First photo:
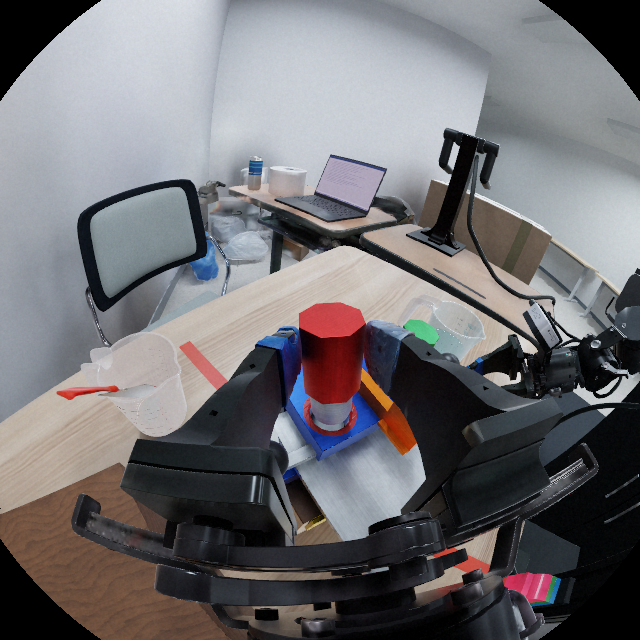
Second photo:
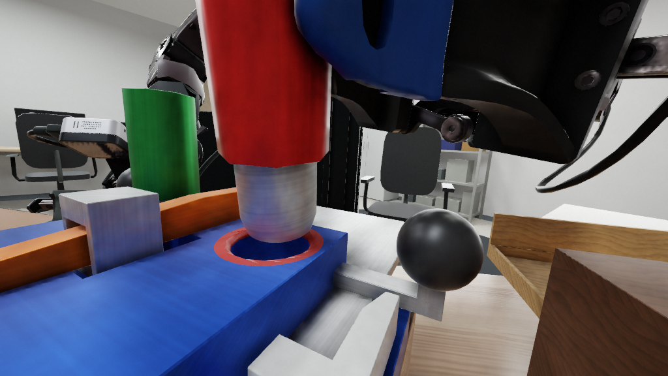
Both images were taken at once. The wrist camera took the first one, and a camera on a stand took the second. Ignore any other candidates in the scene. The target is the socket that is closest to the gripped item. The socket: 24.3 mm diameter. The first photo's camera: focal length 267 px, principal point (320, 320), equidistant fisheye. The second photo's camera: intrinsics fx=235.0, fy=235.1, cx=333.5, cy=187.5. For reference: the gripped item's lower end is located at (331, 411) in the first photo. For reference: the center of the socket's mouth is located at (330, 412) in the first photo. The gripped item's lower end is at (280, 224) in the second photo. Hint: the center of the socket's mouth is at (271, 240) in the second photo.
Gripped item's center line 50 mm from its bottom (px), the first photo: (331, 342)
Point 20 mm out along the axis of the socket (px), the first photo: (337, 393)
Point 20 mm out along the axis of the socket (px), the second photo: (271, 178)
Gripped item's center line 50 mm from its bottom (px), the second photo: (270, 43)
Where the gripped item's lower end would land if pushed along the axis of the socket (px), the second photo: (280, 239)
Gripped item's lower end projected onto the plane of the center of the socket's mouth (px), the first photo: (329, 415)
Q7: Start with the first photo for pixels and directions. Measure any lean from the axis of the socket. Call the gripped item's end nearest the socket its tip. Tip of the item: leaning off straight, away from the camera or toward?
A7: Toward
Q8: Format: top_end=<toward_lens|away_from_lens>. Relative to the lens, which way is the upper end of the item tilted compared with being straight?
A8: top_end=away_from_lens
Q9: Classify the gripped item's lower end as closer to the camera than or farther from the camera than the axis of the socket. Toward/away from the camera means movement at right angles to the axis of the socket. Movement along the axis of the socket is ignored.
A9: Closer
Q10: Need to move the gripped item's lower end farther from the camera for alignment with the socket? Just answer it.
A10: Yes
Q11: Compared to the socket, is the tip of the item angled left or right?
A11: Right.
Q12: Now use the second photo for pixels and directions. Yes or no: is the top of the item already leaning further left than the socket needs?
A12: yes
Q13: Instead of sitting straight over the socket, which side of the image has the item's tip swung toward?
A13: Right
